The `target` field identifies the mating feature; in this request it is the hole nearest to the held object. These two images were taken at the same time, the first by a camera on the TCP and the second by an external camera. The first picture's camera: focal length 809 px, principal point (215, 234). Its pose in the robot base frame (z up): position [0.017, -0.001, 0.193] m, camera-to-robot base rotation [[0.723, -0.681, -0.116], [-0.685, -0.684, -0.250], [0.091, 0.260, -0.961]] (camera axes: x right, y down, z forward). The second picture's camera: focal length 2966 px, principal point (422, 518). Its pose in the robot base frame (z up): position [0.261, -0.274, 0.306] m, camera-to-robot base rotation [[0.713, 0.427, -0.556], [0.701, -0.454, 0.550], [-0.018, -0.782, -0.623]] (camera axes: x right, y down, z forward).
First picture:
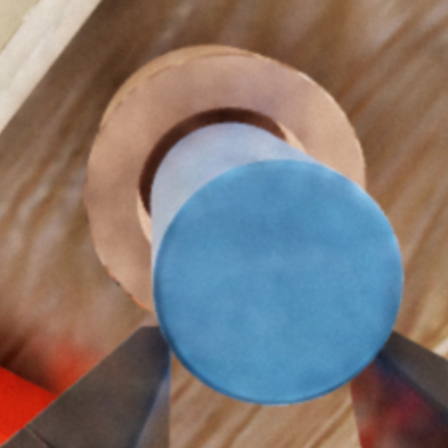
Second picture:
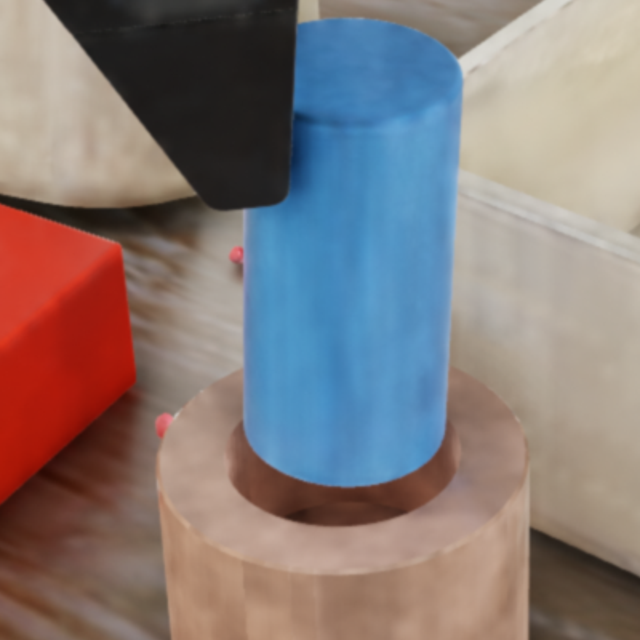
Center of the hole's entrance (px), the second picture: (342, 452)
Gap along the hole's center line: 4.4 mm
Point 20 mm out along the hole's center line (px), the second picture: (337, 341)
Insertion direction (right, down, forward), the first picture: [-0.09, -0.26, 0.96]
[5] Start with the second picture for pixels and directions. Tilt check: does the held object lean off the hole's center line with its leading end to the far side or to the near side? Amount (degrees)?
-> 0°
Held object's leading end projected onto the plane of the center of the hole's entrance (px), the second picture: (345, 452)
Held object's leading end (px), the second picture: (344, 428)
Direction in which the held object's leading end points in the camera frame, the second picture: [-0.04, 0.79, 0.61]
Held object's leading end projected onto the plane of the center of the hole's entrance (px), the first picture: (227, 196)
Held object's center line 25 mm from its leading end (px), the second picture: (349, 285)
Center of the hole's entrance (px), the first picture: (227, 198)
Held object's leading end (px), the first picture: (229, 201)
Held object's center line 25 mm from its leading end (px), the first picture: (245, 227)
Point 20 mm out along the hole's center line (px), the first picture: (240, 224)
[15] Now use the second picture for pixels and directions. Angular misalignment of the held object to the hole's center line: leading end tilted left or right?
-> Left
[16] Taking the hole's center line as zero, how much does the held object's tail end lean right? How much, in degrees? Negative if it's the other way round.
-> 4
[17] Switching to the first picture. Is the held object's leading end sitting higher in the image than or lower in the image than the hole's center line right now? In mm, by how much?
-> 0.4 mm higher
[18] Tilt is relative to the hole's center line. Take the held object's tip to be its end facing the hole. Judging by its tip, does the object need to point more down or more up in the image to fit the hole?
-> up
